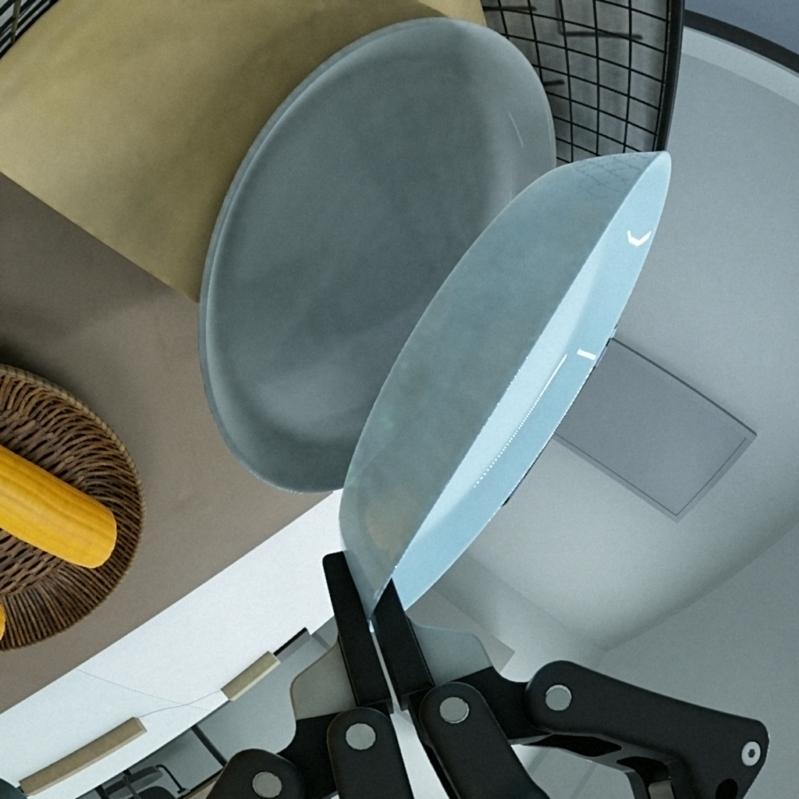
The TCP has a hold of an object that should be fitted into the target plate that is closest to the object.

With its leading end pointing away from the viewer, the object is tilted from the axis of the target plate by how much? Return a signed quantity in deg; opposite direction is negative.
-1
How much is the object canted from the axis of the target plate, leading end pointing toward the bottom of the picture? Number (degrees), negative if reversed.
-1
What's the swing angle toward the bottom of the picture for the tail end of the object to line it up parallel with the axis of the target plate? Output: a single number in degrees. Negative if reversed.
-1
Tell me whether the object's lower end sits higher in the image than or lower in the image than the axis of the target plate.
lower
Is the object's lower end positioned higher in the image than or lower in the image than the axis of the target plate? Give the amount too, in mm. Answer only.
lower, 20.1 mm
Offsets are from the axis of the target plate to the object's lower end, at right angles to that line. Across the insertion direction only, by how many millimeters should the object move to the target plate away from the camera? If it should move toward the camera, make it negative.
-11.2 mm
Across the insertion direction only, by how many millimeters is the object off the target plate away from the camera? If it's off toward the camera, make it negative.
+11.2 mm
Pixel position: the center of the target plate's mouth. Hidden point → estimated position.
(445, 287)
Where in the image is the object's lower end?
(499, 380)
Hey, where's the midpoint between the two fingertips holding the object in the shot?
(353, 566)
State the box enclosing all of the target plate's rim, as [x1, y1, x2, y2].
[207, 23, 554, 489]
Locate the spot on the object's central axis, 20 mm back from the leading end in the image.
(545, 410)
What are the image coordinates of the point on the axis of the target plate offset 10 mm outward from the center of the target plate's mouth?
(467, 298)
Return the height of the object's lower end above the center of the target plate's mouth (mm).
31.7 mm
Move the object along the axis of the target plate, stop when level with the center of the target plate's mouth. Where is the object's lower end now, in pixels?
(432, 340)
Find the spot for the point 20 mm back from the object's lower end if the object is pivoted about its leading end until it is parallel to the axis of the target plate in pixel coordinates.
(546, 409)
